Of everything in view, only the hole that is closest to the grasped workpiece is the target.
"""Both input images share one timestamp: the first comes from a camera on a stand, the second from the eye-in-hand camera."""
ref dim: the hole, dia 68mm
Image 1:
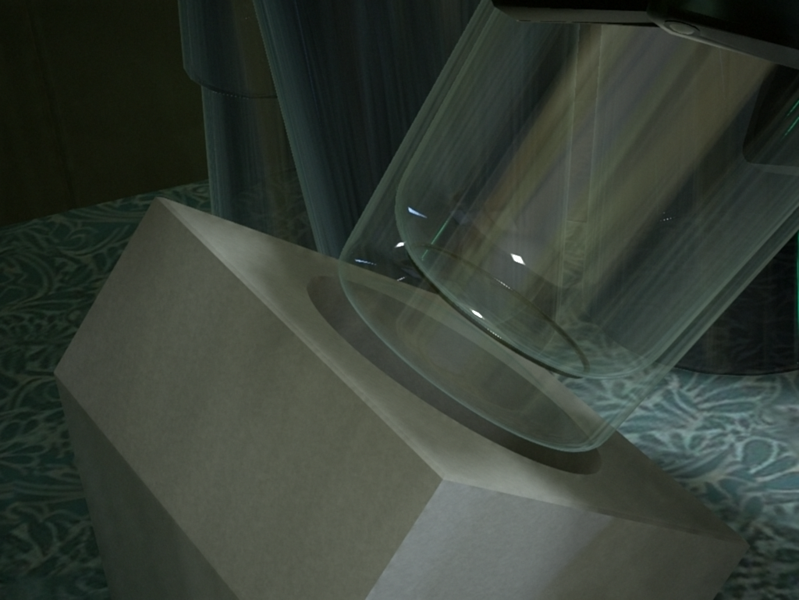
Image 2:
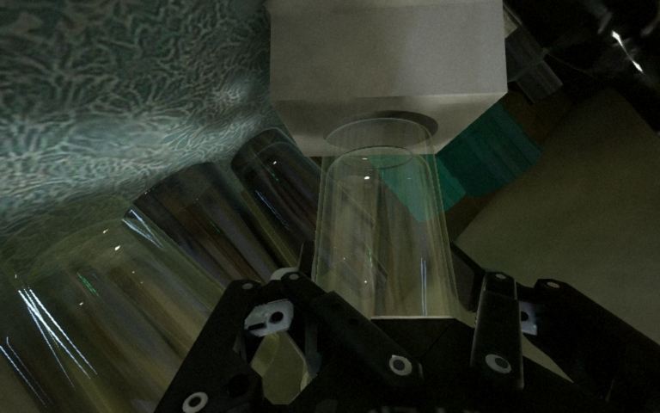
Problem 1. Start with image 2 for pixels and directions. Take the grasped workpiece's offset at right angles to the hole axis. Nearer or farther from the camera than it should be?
farther
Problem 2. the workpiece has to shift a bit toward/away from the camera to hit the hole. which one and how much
toward, 0.9 mm
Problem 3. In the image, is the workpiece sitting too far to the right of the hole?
No
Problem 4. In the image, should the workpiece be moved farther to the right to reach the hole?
Yes
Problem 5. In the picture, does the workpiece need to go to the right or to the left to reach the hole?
It needs to go to the right.
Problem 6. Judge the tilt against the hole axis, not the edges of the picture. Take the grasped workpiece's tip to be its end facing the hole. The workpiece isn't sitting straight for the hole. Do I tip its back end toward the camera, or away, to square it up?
Away
